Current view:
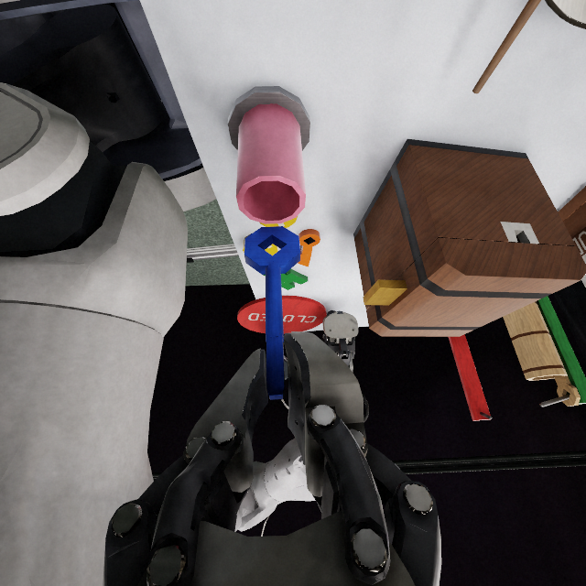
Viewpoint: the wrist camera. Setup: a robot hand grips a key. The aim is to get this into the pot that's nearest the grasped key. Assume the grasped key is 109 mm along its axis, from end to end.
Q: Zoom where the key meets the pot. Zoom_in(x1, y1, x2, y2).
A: zoom_in(110, 120, 360, 370)
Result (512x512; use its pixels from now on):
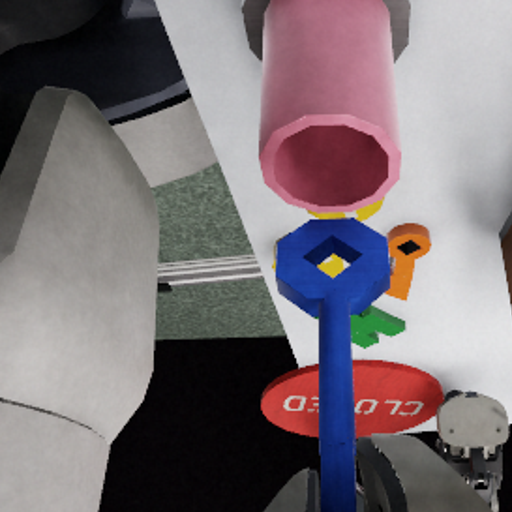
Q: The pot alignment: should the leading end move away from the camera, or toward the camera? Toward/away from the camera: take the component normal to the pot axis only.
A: toward
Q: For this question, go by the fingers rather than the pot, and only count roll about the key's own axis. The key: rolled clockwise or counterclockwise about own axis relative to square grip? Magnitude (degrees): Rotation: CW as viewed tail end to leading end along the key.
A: clockwise, 1°
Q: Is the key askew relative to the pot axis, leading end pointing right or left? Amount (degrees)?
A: 0°
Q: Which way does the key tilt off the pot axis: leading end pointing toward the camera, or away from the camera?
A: away
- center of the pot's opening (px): (331, 168)
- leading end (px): (332, 227)
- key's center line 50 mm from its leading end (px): (335, 351)
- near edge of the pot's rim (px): (329, 123)
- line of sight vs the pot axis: 48°
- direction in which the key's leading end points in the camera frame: [-0.06, -0.80, 0.60]
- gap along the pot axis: 20.9 mm
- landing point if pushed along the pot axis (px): (331, 177)
